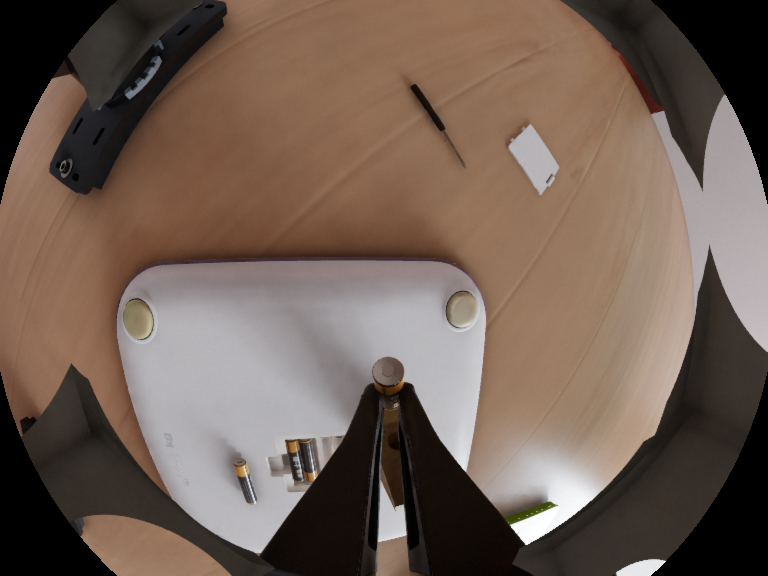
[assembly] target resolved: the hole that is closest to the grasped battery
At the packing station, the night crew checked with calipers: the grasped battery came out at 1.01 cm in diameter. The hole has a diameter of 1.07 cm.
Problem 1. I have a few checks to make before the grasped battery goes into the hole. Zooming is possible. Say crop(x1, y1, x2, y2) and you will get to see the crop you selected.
crop(320, 310, 470, 460)
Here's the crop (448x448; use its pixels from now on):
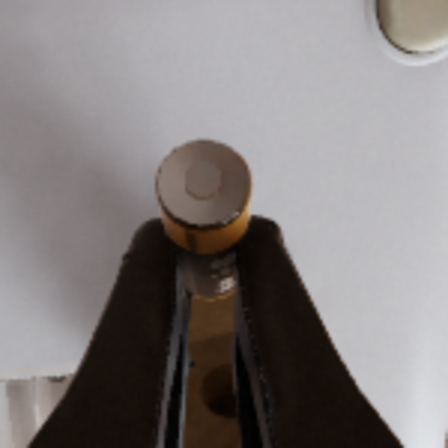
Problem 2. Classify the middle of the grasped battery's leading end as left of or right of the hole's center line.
Left
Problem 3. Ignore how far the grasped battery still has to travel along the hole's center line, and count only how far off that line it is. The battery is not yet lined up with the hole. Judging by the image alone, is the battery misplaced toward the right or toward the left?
Toward the left
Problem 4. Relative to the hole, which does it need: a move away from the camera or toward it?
toward
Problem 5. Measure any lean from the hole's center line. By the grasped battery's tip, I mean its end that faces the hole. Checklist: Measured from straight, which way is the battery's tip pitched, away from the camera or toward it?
The tip is pitched 20° away from the camera.
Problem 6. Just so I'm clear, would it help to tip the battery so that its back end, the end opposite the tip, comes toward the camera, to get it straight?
No
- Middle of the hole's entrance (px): x=231, y=389
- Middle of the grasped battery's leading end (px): x=210, y=269
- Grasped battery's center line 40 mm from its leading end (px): x=204, y=192
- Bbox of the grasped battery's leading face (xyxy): [177, 237, 244, 300]
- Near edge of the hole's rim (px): x=233, y=417
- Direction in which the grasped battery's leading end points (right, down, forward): [0.04, 0.58, 0.81]
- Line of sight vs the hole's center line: 24°
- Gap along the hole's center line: 28 mm
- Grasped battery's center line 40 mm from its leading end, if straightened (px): x=197, y=86
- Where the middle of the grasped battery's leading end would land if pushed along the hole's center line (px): x=216, y=349
